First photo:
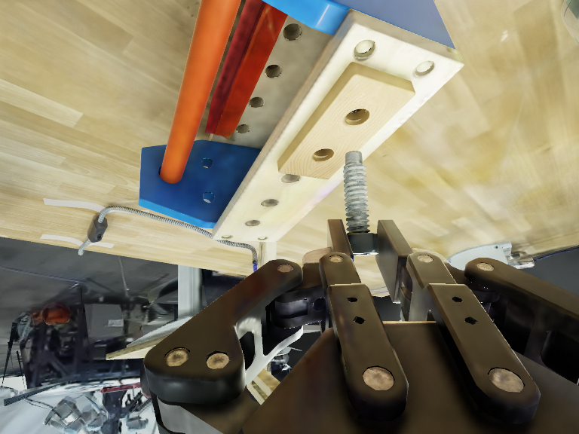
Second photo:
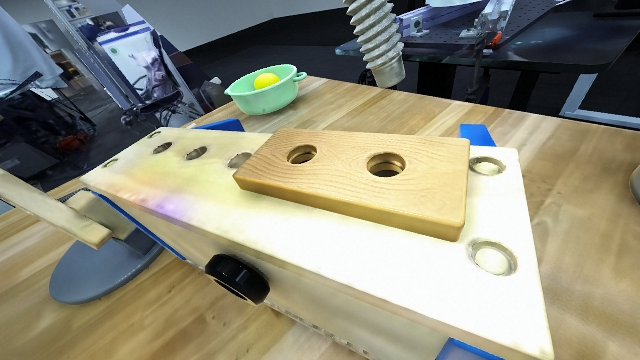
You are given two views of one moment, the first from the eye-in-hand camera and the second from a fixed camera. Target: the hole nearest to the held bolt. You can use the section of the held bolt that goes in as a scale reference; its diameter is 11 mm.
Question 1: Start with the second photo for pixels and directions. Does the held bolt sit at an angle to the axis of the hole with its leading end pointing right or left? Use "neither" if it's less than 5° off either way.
right

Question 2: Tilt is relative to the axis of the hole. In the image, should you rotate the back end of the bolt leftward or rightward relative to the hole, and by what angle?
Rightward, 15°

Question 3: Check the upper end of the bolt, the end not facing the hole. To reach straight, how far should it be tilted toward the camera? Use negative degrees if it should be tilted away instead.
3°

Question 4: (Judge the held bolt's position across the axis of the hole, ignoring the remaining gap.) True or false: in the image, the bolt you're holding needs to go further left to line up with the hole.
True

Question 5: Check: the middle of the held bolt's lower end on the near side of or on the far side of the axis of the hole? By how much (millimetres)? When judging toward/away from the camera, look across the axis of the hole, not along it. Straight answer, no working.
far side, 8.9 mm

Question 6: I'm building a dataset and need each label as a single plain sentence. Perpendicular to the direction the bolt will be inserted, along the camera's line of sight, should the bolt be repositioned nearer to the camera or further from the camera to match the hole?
It should be repositioned nearer to the camera.

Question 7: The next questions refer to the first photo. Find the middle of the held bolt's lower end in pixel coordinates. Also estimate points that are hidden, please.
[353, 153]

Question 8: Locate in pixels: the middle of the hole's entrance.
[357, 117]

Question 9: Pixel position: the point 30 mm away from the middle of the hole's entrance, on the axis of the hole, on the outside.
[369, 163]

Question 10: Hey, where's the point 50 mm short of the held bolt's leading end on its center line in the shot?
[359, 252]

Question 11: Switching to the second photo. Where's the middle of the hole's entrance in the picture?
[385, 163]

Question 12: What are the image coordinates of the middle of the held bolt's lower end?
[391, 82]

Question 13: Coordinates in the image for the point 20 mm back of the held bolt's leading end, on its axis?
[369, 9]

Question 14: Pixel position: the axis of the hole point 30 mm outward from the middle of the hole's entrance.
[382, 79]

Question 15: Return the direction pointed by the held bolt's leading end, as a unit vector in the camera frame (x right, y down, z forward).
[0.46, 0.72, 0.52]

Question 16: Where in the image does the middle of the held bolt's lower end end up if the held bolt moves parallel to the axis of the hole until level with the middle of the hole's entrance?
[392, 148]

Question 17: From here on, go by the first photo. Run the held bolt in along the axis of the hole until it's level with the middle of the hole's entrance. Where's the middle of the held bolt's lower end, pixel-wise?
[343, 113]
